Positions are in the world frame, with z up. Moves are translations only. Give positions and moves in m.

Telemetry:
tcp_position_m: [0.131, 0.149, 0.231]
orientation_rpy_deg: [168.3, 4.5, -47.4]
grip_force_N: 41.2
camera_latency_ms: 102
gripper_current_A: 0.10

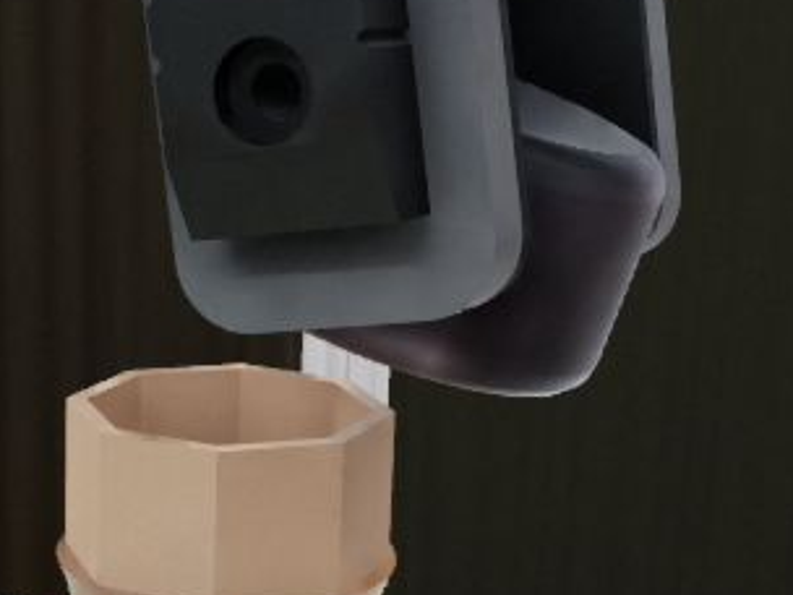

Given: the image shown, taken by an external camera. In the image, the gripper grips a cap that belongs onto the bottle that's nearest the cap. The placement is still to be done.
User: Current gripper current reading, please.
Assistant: 0.10 A
